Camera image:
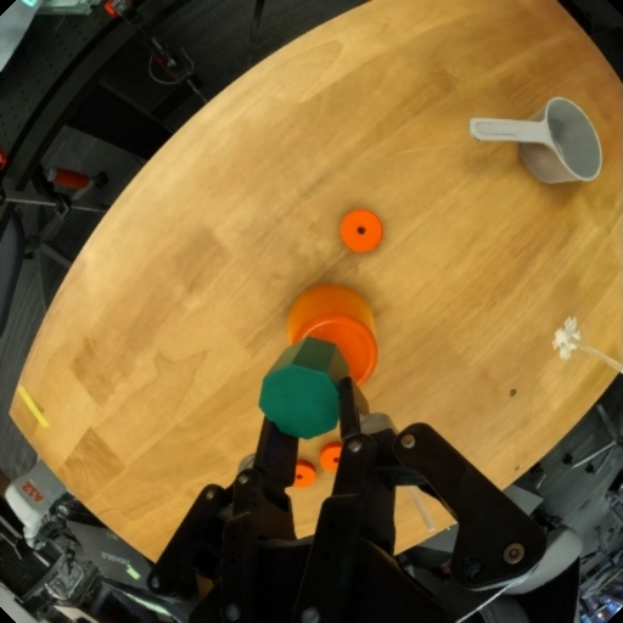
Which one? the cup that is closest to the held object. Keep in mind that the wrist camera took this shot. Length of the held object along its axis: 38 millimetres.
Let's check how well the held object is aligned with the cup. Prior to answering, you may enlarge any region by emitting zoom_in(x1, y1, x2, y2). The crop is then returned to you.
zoom_in(260, 270, 480, 490)
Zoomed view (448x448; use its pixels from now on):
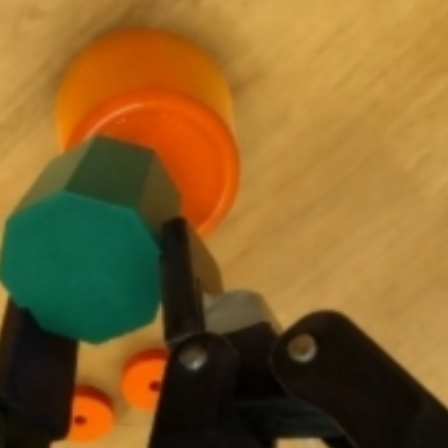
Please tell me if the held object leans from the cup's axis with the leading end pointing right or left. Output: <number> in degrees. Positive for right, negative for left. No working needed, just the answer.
8
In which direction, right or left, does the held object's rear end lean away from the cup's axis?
Left
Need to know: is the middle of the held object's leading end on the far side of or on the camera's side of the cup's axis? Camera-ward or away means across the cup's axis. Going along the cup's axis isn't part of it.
Camera's side
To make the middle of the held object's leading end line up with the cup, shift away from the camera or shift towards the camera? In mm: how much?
Away, 2.4 mm
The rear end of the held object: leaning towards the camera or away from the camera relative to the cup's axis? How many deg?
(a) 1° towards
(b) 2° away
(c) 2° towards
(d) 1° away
b
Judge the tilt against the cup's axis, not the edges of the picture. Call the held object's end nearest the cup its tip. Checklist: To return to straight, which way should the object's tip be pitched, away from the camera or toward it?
The tip should be pitched 2° away from the camera.
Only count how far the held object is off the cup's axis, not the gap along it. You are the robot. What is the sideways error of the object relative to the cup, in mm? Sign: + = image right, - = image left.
-12.2 mm
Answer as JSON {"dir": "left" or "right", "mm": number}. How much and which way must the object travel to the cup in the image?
{"dir": "right", "mm": 12.2}
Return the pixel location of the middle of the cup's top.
(151, 180)
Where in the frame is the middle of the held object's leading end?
(110, 202)
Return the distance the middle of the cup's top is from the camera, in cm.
18.9 cm
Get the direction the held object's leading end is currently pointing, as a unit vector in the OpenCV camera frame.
[0.17, -0.23, 0.96]
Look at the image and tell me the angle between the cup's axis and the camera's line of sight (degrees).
20°
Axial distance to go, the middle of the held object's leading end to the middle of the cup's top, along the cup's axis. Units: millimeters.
22.9 mm
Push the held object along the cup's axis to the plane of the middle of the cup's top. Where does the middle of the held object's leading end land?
(112, 174)
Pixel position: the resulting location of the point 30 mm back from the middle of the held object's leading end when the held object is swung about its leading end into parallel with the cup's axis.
(106, 251)
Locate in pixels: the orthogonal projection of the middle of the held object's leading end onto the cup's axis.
(155, 209)
